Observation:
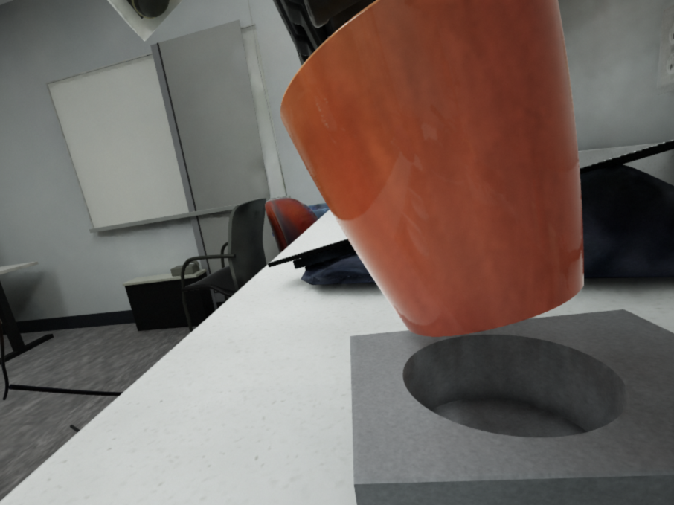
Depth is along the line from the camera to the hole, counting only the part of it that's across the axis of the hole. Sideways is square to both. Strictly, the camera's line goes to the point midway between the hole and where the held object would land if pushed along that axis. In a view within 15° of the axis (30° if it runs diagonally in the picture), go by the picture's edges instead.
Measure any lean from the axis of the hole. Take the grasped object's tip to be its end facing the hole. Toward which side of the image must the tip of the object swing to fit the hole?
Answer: Left

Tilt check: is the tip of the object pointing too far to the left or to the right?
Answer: right

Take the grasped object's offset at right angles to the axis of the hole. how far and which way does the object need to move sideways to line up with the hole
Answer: 3.5 mm right

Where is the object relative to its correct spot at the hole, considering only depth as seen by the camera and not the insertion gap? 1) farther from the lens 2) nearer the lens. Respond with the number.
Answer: 2

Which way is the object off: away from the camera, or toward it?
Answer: toward

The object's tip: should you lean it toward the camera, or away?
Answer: away

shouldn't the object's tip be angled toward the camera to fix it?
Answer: no

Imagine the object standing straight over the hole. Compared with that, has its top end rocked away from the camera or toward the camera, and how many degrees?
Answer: Away from the camera, 6 degrees.
